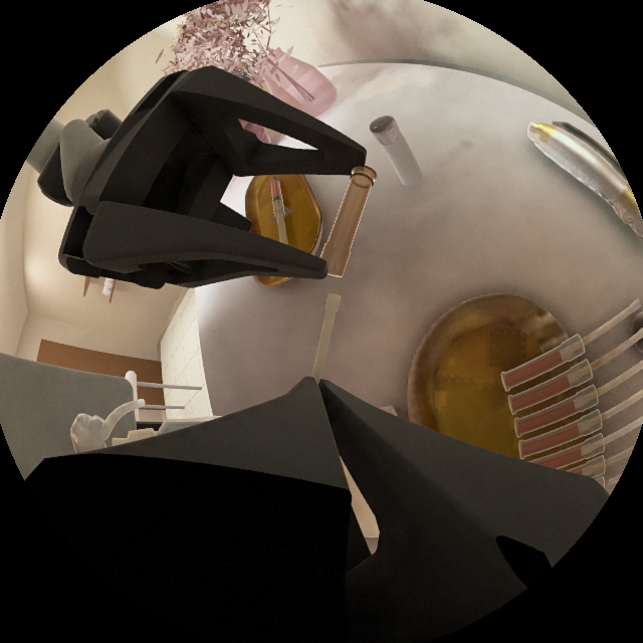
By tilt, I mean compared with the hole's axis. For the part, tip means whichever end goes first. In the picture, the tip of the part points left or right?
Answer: left
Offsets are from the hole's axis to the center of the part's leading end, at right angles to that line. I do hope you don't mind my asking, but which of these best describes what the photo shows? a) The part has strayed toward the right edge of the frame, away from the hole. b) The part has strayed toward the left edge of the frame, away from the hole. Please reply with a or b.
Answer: a
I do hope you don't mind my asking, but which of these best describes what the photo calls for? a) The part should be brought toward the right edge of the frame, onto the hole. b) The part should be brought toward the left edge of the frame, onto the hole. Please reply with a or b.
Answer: b
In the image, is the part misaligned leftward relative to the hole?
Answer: No
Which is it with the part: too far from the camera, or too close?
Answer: Too close to the camera, 3.4 mm.
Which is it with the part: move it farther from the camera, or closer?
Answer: Move it farther from the camera, 3.4 mm.
